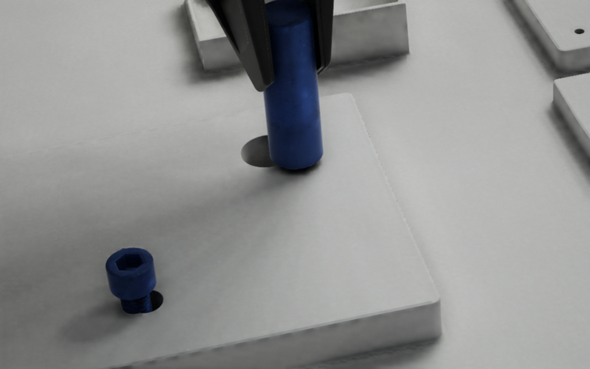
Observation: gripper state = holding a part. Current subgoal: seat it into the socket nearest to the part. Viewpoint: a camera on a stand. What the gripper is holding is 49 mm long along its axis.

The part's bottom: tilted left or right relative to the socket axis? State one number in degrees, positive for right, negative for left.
-1
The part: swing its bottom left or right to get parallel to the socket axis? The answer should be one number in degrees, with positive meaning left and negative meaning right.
-1
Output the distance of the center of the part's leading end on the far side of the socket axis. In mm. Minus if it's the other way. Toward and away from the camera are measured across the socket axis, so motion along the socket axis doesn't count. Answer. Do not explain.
-6.8
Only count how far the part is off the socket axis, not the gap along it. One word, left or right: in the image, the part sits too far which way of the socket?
right
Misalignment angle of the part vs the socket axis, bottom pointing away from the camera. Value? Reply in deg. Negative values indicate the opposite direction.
0
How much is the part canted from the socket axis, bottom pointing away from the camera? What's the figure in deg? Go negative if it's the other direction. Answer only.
0
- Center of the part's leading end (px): (296, 154)
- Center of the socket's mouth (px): (267, 150)
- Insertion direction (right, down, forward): [0.10, 0.80, 0.59]
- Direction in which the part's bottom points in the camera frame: [0.08, 0.80, 0.60]
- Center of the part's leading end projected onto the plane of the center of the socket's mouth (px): (297, 159)
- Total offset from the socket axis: 10.8 mm
